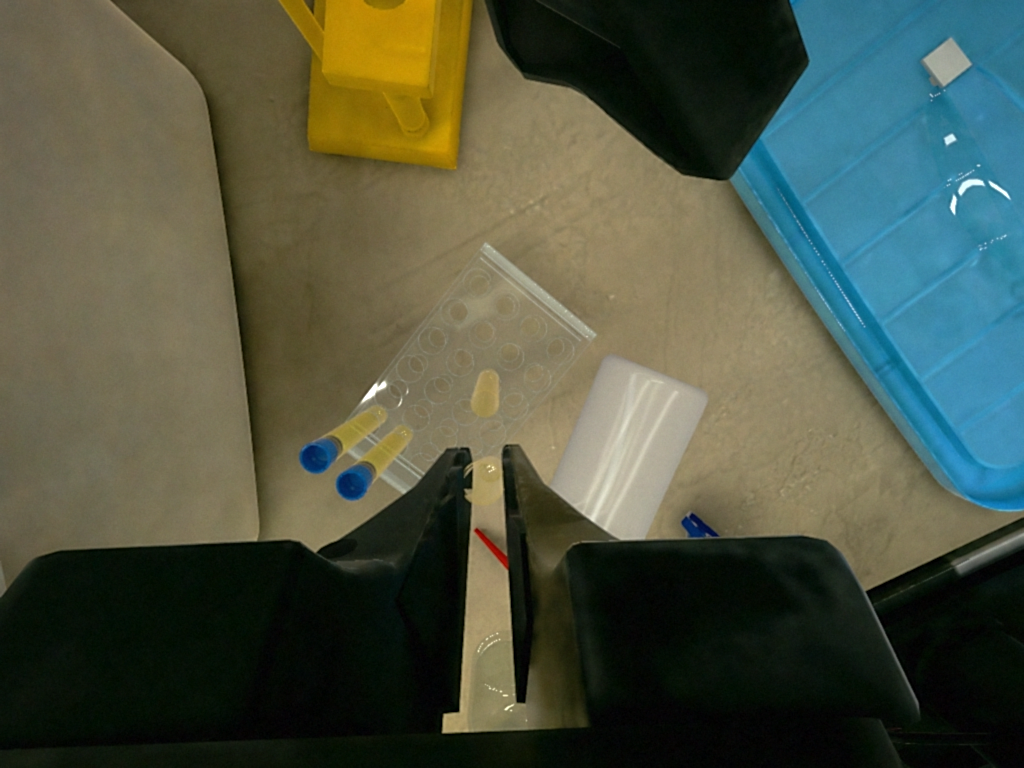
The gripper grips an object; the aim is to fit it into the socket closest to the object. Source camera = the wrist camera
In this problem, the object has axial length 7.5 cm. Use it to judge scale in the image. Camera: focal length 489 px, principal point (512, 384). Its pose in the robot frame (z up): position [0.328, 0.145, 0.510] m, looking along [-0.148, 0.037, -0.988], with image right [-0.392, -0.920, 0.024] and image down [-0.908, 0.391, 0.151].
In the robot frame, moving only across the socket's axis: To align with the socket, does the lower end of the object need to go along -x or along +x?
+x

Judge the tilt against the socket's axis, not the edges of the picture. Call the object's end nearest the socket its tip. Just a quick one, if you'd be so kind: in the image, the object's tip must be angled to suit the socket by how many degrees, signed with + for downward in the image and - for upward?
-15.9°

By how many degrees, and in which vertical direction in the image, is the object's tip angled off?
15.9° down

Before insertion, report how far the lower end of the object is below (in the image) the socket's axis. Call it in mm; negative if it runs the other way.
2.5

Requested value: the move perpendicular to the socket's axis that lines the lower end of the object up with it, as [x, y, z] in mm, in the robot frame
[2.3, -0.9, 0.0]

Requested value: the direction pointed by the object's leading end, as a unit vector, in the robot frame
[-0.26, 0.10, -0.96]

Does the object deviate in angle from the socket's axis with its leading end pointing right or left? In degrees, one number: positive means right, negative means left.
0.6

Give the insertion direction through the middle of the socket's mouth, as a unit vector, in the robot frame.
[0.00, 0.00, -1.00]

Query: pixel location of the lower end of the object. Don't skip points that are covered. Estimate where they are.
(490, 469)

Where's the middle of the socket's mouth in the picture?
(492, 433)

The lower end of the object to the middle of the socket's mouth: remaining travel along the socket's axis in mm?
Hard to tell when looking along the axis: about 41 to 67 mm. A side view would settle it.

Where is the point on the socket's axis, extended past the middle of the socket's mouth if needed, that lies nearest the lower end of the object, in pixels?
(490, 463)

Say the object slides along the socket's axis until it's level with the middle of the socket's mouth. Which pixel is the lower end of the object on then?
(492, 438)
